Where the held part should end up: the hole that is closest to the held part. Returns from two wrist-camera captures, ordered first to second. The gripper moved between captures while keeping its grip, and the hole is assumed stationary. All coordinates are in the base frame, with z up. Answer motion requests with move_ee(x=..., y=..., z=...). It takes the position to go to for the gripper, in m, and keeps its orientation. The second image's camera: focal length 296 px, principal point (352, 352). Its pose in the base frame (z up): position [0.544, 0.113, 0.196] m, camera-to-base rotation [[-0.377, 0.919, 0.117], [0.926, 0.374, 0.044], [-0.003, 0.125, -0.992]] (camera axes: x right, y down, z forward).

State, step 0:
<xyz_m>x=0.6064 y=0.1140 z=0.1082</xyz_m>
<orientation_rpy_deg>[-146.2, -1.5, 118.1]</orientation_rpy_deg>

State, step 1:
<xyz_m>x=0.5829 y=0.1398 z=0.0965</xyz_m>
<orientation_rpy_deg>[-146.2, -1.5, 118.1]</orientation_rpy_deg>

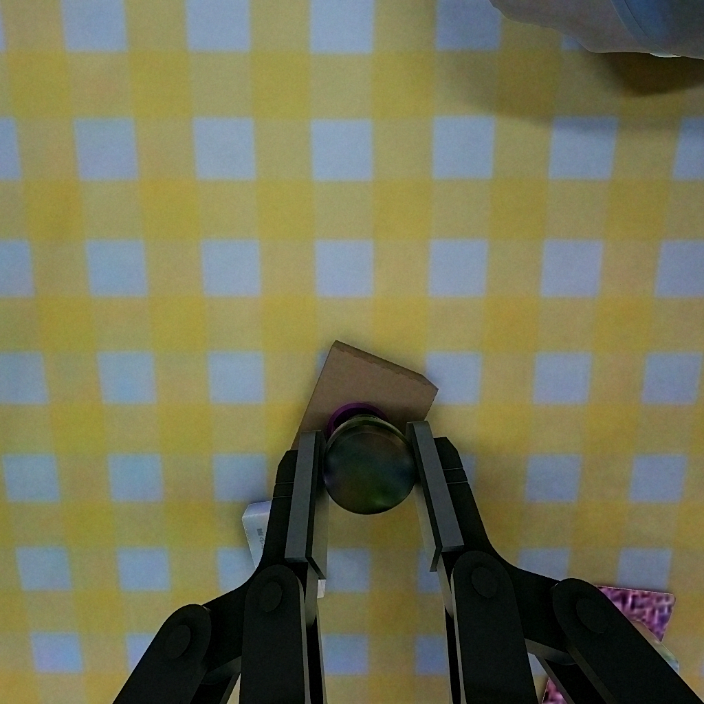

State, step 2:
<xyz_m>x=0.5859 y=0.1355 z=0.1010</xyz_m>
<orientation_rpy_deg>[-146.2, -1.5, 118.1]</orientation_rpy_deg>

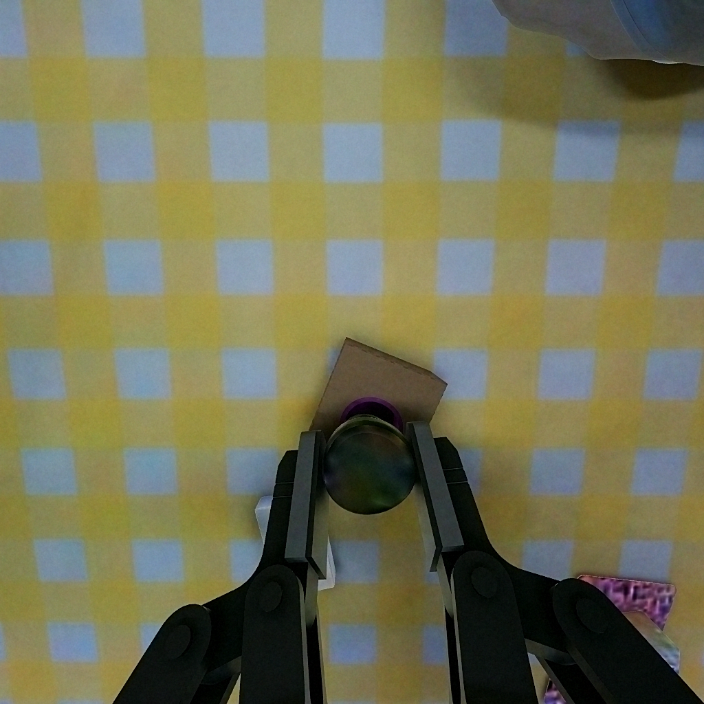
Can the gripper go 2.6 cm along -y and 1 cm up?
move_ee(x=0.5859, y=0.1095, z=0.1110)
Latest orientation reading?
[-146.2, -1.5, 118.1]
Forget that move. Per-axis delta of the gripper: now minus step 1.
x=0.0030 y=-0.0043 z=0.0045
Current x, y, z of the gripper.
x=0.5859 y=0.1355 z=0.1010
